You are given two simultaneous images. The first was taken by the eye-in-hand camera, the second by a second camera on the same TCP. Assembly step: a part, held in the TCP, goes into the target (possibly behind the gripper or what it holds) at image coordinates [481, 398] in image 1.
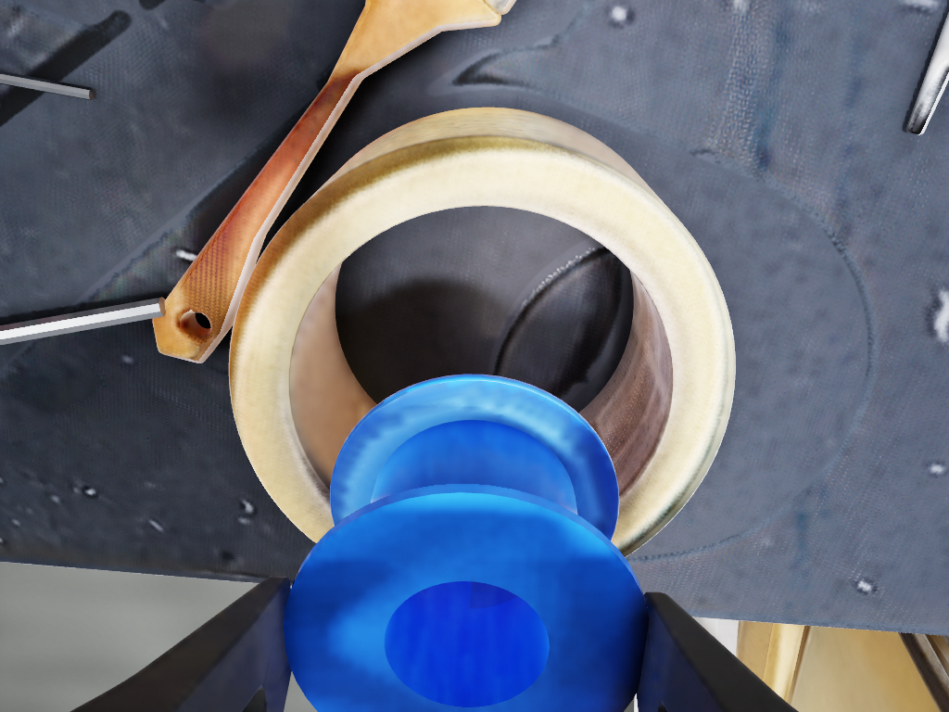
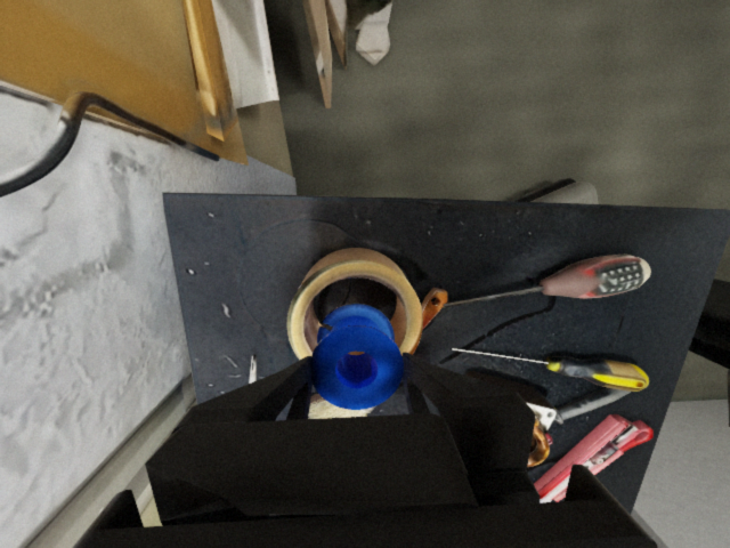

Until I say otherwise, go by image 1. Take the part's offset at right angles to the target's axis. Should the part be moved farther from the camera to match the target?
No
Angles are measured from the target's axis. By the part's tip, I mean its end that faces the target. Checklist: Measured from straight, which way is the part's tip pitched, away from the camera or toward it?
The tip is pitched 2° toward the camera.
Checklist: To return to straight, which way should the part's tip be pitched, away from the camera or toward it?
The tip should be pitched 2° away from the camera.
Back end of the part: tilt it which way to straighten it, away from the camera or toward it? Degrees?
Toward the camera, 2°
